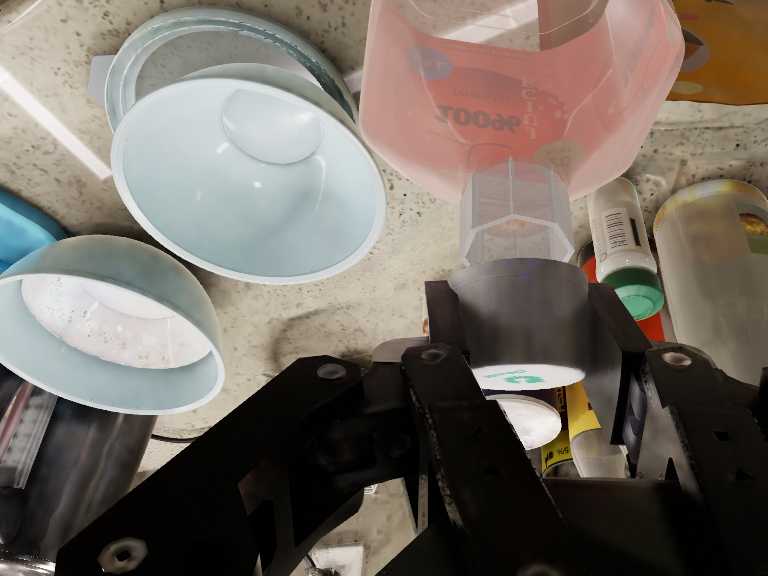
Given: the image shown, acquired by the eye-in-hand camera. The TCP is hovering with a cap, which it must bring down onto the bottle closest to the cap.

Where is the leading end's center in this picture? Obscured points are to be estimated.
(515, 281)

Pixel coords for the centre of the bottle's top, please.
(515, 254)

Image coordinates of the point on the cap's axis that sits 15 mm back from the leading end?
(518, 343)

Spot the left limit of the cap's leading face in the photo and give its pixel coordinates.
(446, 284)

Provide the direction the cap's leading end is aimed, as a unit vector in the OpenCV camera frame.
[0.02, -0.95, 0.32]

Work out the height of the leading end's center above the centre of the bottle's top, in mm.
6.6 mm

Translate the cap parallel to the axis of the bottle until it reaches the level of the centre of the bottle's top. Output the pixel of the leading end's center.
(515, 260)

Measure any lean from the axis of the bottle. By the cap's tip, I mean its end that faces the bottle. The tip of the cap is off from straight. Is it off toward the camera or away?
toward

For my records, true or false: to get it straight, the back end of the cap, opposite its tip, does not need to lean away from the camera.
True

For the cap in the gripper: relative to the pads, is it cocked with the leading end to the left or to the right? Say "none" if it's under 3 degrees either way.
none

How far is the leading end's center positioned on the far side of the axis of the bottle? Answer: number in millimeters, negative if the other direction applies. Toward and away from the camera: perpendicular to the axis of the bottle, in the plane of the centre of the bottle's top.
2.4

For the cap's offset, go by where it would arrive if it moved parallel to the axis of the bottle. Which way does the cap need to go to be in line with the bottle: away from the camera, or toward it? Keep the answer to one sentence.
It needs to go toward the camera.

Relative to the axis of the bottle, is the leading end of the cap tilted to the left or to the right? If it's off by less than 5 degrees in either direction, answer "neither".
neither

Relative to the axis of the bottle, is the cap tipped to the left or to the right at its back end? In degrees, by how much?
0 degrees
